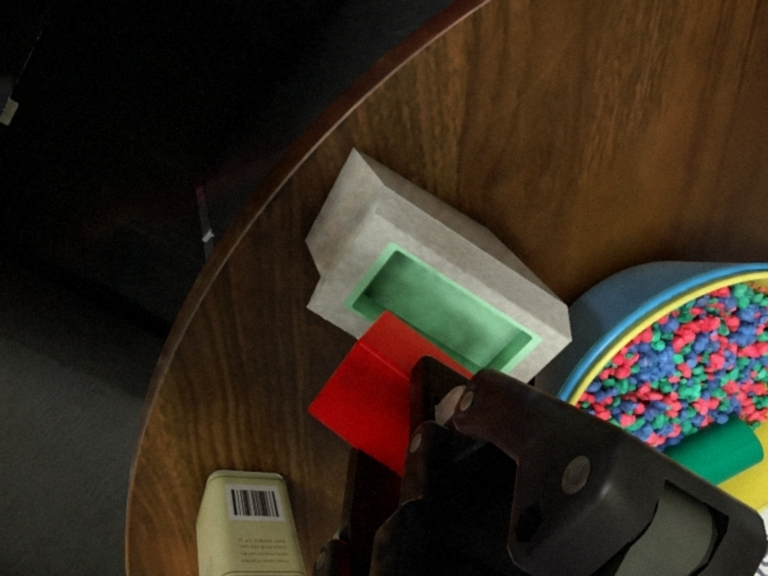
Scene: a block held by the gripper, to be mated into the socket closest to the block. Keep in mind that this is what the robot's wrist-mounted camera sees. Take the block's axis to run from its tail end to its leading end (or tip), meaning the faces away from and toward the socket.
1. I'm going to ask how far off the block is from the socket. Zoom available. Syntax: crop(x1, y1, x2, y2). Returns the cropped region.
crop(260, 80, 690, 510)
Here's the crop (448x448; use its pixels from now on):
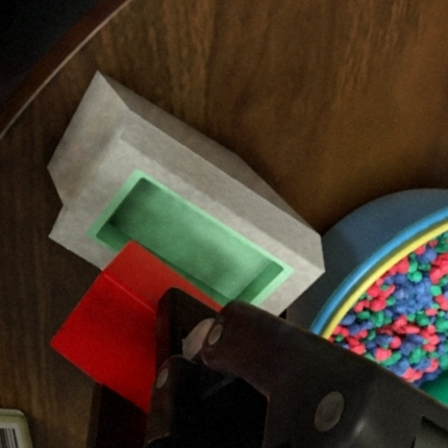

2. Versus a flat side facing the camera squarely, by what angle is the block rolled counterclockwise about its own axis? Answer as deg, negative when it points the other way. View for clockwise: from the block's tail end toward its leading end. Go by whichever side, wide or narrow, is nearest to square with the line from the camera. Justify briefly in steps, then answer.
Across its leading end, its midline runs from (105, 272) to (262, 390)
Square to the camera, that would run from (97, 288) to (273, 375)
So it's rolled about 12° clockwise
=> -12

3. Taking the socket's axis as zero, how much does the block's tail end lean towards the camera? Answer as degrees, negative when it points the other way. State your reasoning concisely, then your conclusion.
If it were straight, the block would be seen about 41° from end-on
It's seen about 27° from end-on
Its tail end leans 41 - 27 = 14° towards the camera, so its leading end points away from the camera
=> 14

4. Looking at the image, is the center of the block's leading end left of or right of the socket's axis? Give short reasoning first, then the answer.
Leading end at (183, 331), socket at (188, 252)
Gap along the axis ≈ 43.1 mm
Pushed straight in, it lands at (194, 252)
Its miss has a component of 5.3 px right
Scale that way ≈ 2.81 px/mm
Offset = 5.3 / 2.81 = 1.9 mm
=> right

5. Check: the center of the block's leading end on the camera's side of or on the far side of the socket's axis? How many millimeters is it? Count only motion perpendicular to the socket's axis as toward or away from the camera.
0.4 mm to the camera's side

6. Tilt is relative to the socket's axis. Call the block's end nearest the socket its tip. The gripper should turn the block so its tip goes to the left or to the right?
So the tip goes to the left.

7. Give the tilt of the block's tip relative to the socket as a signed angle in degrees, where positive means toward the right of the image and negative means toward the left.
+8°

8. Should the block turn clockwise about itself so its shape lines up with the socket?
yes

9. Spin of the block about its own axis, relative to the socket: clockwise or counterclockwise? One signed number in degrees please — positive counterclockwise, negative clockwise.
2
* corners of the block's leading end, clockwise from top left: (131, 237), (292, 357), (234, 422), (81, 306)
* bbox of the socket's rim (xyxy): [94, 175, 285, 321]
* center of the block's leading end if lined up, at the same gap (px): (177, 331)
